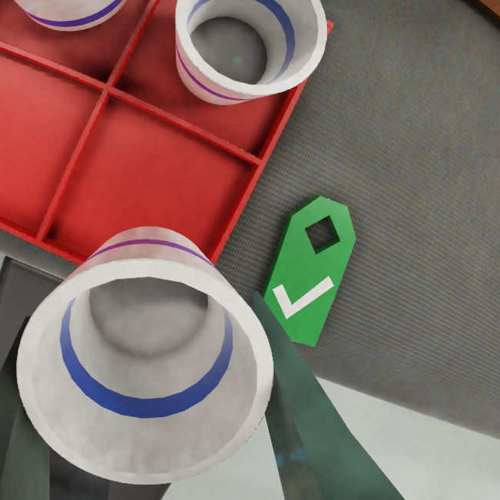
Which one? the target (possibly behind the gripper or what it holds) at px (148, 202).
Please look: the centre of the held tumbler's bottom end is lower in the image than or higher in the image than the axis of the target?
lower
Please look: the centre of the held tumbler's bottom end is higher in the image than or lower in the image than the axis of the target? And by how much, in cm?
2.41 cm lower
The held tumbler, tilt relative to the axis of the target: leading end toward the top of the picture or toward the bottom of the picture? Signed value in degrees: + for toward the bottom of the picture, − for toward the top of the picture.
0
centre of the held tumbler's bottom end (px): (149, 291)
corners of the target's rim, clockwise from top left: (108, 91), (259, 165), (185, 308), (40, 241)
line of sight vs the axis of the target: 6°
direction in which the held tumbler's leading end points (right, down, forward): [-0.01, -0.25, 0.97]
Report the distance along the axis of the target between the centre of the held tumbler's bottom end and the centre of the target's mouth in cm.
Can't tell exactly when looking along the axis: roughly 4.30 to 6.40 cm. A side view would help.
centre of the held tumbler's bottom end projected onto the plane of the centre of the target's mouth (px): (149, 254)
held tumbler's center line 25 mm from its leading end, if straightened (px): (148, 317)
